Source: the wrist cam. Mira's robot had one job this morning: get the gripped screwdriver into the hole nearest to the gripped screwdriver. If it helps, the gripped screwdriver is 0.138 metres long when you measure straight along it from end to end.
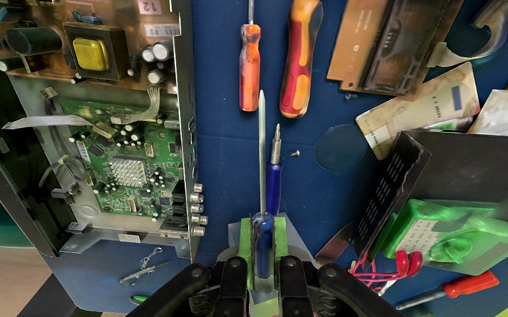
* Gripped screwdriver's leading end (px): (263, 272)
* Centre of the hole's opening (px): (264, 281)
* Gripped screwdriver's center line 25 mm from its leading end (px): (263, 251)
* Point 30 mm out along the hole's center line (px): (267, 260)
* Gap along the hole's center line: 18.3 mm
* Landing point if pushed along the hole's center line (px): (262, 284)
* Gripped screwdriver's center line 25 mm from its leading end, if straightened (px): (266, 252)
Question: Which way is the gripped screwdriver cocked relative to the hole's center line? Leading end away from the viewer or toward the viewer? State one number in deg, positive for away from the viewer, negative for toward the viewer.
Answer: 0
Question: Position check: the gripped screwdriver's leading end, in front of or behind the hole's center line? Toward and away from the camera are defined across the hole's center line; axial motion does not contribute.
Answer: In front
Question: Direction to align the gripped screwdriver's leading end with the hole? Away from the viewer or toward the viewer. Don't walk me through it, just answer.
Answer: Away
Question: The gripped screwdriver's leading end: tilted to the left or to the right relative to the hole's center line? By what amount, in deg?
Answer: Right, 5°
